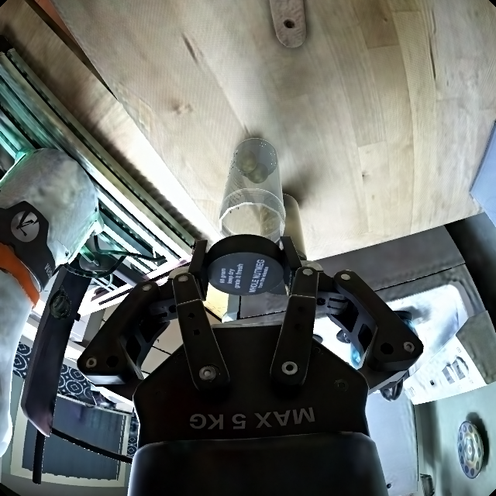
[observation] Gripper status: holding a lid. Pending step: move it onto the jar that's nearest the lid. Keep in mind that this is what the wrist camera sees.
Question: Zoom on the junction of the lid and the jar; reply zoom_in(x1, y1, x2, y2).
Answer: zoom_in(180, 180, 330, 330)
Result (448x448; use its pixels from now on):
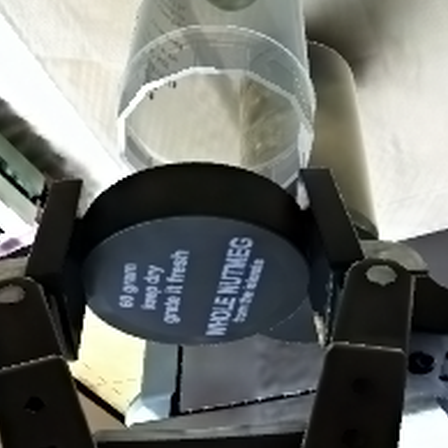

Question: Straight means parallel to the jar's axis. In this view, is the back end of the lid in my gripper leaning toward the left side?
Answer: No

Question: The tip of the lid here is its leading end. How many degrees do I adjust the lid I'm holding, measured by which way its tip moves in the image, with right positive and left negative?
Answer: 4°

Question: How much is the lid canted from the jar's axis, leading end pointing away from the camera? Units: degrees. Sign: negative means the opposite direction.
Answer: -1

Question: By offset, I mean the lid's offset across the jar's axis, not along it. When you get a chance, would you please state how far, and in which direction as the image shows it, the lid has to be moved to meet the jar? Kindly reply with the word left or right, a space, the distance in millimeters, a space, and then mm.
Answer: right 3.6 mm

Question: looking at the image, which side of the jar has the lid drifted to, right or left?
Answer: left

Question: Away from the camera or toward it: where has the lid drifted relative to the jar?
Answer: Away from it

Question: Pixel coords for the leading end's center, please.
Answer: [194, 239]

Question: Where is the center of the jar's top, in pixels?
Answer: [215, 144]

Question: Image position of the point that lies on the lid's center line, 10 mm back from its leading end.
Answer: [195, 276]

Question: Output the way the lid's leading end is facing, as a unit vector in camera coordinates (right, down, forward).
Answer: [-0.03, -0.76, 0.65]

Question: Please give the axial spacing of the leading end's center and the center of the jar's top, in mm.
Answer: 16.4 mm

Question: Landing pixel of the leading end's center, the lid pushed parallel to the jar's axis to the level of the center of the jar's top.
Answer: [197, 185]

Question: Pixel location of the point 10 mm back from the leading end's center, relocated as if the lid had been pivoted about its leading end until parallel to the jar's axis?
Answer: [192, 276]

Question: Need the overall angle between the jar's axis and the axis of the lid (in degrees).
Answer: 4°
